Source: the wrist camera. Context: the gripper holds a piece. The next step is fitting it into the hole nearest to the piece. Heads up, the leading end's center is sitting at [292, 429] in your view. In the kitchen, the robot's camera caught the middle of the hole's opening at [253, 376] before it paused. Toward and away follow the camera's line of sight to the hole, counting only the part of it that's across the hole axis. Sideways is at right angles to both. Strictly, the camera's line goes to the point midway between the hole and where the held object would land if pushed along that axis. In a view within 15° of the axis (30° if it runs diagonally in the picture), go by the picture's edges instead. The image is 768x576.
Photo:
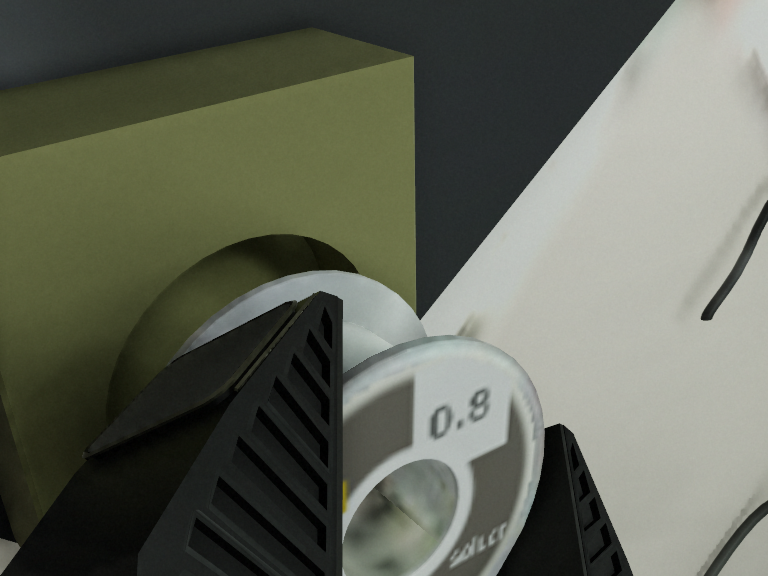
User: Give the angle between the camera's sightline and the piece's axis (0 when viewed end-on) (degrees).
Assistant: 44°

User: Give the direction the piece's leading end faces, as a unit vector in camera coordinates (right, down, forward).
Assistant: [-0.61, -0.33, 0.72]

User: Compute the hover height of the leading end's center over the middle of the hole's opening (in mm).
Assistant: 22.1 mm

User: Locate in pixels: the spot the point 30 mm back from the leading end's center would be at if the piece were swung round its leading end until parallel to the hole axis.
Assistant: [409, 530]

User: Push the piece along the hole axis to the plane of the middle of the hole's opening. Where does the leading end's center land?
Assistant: [226, 372]

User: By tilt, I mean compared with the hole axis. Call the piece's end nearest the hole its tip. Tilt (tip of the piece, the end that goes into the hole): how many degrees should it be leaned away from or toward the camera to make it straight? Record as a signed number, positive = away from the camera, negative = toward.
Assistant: -3°

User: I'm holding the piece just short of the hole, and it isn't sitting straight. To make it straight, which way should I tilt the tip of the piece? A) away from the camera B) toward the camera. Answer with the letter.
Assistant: B

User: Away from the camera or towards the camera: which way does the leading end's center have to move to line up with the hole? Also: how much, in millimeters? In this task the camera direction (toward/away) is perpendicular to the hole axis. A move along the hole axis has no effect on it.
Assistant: away, 6.0 mm

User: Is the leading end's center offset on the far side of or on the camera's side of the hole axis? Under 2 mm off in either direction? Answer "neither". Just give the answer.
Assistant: camera's side

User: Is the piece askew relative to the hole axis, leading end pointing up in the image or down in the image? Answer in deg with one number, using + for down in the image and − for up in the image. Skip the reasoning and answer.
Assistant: 0

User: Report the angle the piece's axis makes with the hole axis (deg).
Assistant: 3°
